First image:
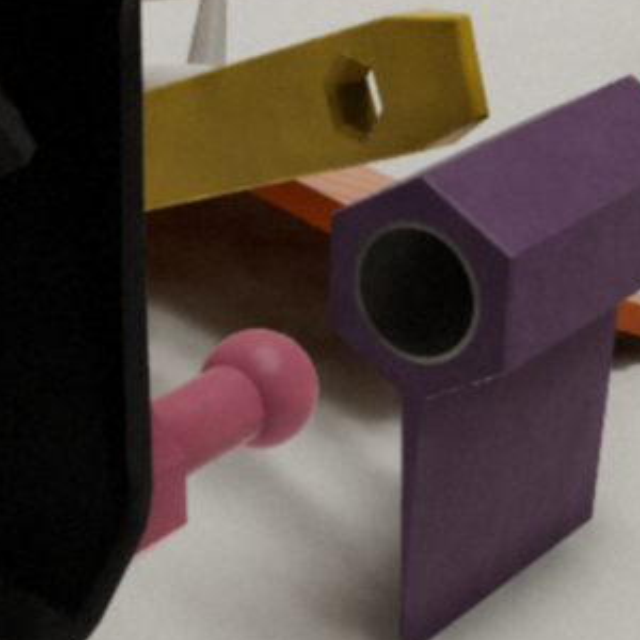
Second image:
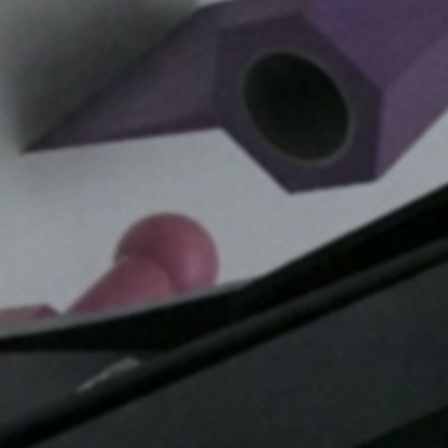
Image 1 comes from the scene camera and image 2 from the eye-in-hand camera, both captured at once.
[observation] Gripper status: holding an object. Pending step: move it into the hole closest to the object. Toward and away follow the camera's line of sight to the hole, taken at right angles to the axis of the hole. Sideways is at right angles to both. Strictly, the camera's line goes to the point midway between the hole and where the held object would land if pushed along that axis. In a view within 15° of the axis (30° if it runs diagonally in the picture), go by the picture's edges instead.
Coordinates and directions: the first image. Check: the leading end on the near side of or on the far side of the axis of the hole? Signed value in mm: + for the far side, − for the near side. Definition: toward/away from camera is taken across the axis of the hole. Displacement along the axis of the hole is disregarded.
-2

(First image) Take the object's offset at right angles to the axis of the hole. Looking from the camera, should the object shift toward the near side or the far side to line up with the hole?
Far side
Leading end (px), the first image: (293, 370)
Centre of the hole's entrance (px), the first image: (415, 293)
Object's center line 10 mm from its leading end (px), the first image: (213, 414)
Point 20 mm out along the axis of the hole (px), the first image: (273, 370)
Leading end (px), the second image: (194, 238)
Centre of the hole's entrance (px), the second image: (295, 107)
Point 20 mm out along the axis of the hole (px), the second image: (179, 214)
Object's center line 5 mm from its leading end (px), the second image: (162, 268)
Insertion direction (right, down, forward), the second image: [0.48, -0.43, 0.77]
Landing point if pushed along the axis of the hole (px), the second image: (311, 126)
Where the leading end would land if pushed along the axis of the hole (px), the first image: (438, 289)

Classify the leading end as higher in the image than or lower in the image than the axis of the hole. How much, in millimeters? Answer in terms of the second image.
Lower, 2 mm

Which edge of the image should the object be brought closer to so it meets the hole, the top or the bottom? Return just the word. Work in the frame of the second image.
top
